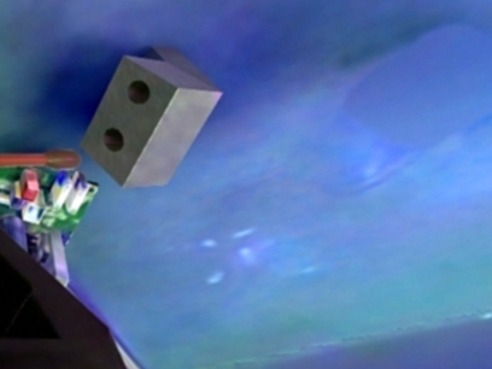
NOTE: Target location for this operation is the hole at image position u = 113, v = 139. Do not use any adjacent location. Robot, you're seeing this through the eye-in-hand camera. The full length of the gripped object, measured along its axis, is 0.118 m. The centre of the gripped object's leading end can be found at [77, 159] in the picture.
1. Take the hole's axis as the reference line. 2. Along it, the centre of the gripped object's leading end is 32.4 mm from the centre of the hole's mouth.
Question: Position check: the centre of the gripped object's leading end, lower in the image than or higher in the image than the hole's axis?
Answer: lower
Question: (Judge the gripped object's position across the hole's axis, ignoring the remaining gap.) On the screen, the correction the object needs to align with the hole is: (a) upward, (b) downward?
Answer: (a) upward
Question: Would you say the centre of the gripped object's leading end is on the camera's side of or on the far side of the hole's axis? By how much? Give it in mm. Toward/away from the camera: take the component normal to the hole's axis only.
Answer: 4.8 mm to the camera's side
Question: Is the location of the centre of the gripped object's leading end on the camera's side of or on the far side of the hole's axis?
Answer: camera's side
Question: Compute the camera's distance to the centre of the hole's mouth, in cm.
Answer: 22.1 cm
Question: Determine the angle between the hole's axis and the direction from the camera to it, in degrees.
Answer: 39
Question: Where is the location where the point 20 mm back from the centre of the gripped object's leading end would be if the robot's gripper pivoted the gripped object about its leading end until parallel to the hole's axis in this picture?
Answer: [43, 160]
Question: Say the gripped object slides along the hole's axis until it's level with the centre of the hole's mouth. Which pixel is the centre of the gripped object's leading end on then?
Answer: [124, 157]
